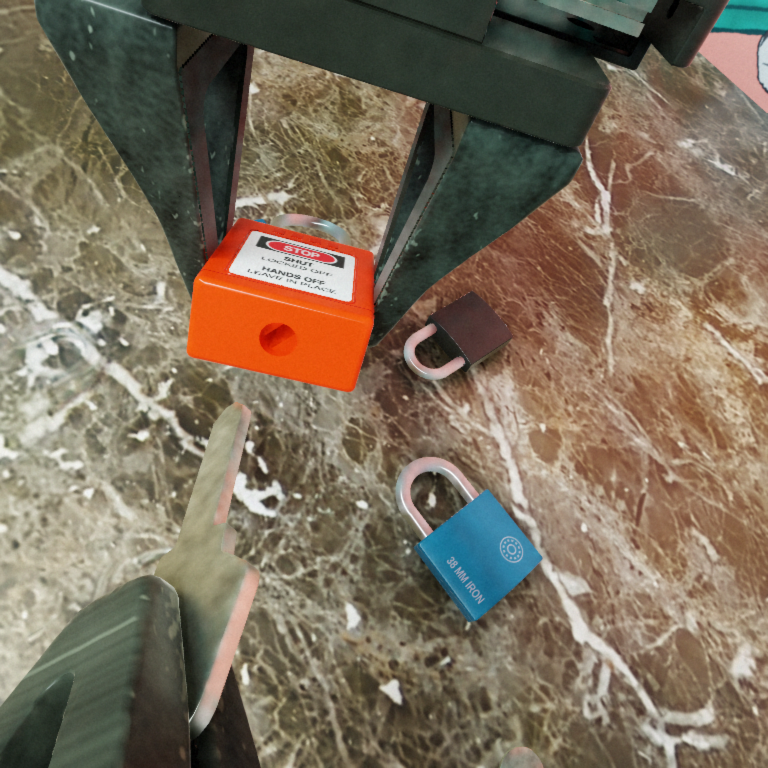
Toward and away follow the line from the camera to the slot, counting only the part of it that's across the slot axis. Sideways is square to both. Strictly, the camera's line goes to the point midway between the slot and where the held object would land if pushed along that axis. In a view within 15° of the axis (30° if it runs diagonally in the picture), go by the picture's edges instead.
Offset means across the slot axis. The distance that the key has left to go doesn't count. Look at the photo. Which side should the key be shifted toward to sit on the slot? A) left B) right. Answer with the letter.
B
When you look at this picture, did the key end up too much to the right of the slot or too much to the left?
left
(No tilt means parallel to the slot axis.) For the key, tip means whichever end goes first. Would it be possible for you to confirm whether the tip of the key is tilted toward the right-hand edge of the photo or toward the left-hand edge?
It is tilted toward the left-hand edge.
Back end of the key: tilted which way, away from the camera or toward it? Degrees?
Away from the camera, 4°
